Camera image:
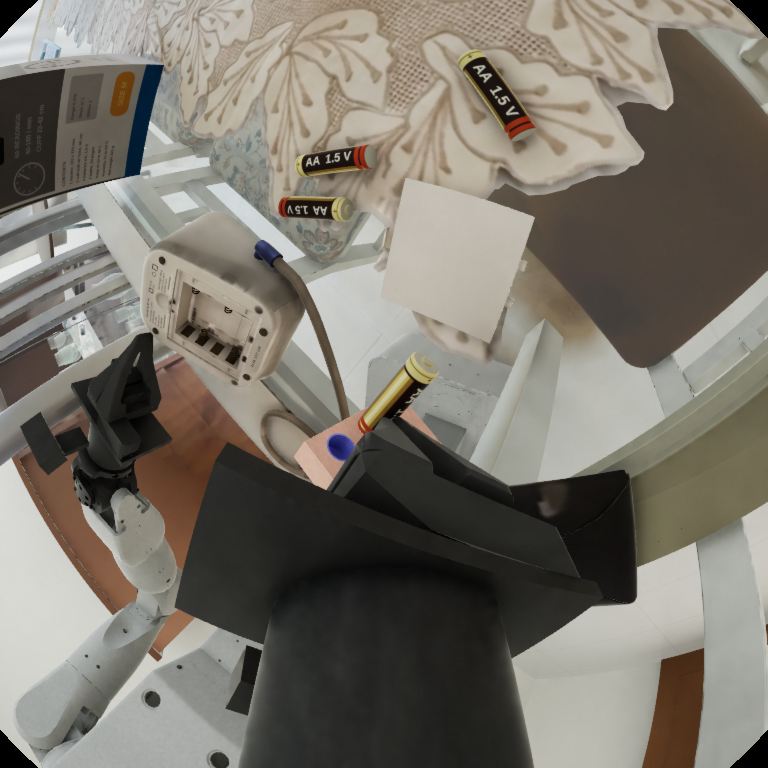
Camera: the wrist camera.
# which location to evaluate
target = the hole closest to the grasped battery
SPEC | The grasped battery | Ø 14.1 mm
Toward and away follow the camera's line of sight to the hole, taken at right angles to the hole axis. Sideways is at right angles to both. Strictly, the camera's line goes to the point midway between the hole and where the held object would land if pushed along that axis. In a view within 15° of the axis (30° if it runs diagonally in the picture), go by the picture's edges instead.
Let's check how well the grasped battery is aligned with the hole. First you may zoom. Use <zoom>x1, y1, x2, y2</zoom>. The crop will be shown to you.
<zoom>290, 340, 450, 500</zoom>
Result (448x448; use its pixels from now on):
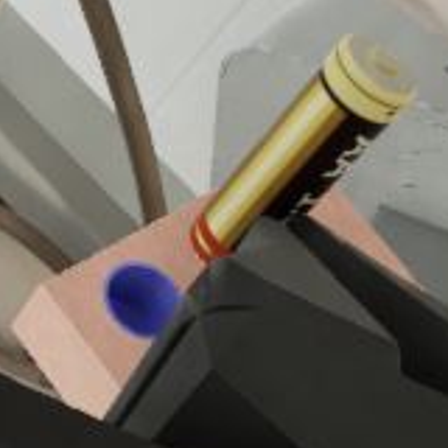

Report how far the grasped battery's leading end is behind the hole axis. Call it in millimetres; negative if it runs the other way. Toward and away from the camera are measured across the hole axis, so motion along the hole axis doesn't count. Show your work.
Leading end at (221, 248), hole at (144, 300)
Gap along the axis ≈ 22.0 mm
Pushed straight in, it lands at (170, 302)
Its miss has a component of 15.6 px away from the viewer
Scale that way ≈ 4.04 px/mm
Offset = 15.6 / 4.04 = 3.9 mm
Answer: 3.9

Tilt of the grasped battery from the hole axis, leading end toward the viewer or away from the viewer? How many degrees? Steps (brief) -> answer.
Leading end at (221, 248)
50 mm back along its center line: (387, 58)
If it were straight, that would be at (378, 79)
The difference has a component of 23.2 px away from the viewer
At about 3.71 px/mm, that's 23.2 / 3.71 = 6.3 mm
Its back end leans asin(6.3 / 50) = 7° that way, so its leading end points toward the viewer
Answer: 7 degrees toward

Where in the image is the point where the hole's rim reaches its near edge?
(122, 323)

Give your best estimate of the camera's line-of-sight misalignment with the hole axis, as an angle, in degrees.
37

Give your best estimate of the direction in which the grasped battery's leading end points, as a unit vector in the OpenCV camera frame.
[-0.53, 0.65, 0.55]

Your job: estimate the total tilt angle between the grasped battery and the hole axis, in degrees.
7
